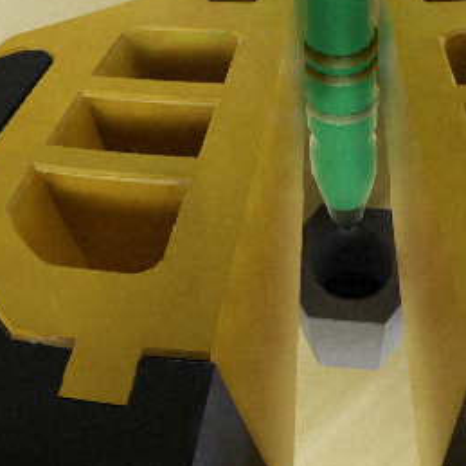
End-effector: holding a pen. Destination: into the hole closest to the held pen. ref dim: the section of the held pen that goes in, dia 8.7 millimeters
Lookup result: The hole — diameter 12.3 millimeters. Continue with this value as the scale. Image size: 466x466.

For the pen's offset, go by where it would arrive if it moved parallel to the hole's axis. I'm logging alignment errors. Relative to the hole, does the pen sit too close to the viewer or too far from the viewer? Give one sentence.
It sits too far from the viewer.

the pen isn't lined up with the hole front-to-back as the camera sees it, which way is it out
back, away from the camera

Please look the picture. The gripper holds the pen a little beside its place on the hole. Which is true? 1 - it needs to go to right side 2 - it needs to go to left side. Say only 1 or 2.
1

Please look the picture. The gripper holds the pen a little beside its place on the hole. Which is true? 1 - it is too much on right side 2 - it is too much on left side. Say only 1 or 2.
2

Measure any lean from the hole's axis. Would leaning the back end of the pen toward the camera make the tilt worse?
No

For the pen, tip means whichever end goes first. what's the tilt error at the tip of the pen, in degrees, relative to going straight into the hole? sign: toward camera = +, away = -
+15.9°
